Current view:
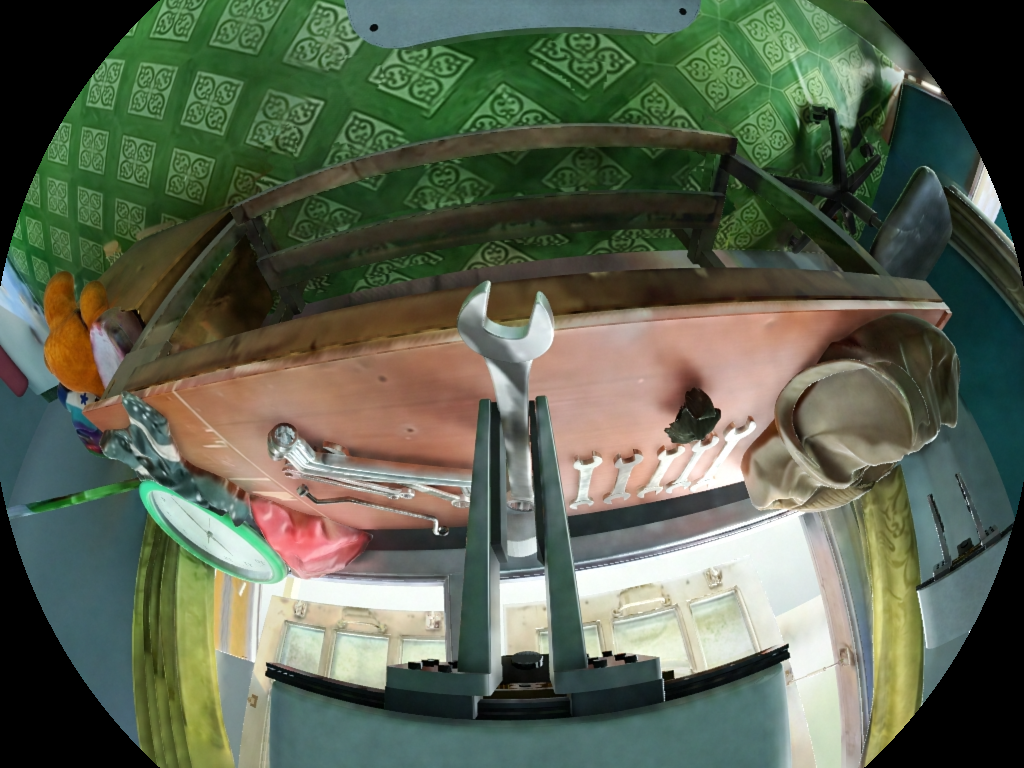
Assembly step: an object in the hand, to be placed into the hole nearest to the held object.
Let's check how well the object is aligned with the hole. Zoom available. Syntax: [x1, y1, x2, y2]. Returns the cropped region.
[480, 440, 580, 540]
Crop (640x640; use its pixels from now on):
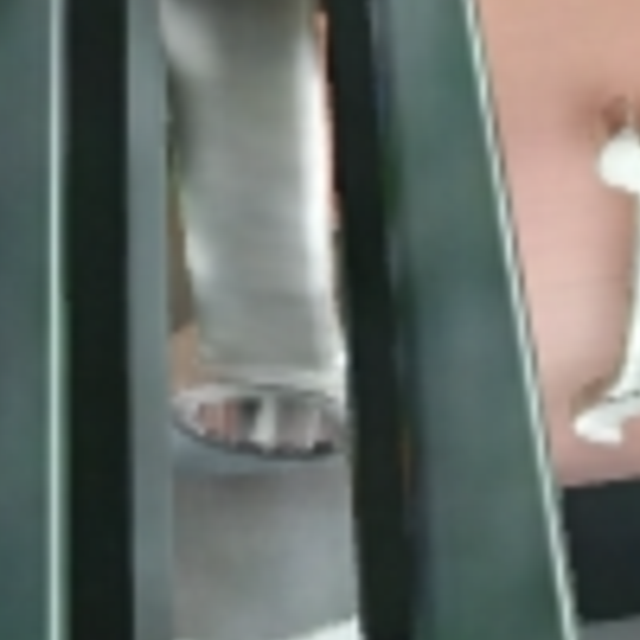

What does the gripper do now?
Twist the object 12.3° counterclockwise, as seen from its rear end. Shift the object 4.0 mm left and 2.6 mm to the far side. Then push it straight in.

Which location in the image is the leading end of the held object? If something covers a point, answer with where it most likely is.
(275, 426)

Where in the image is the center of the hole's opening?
(232, 420)

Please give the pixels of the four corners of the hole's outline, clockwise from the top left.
(103, 380), (350, 355), (363, 460), (111, 486)

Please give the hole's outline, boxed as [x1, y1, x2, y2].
[103, 355, 363, 486]

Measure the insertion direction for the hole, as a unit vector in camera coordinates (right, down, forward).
[0.05, 0.63, 0.78]

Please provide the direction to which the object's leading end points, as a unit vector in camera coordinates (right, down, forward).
[0.06, 0.63, 0.77]

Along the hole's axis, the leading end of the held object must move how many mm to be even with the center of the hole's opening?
4.5 mm

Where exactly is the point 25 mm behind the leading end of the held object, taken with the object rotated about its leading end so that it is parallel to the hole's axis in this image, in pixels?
(269, 328)
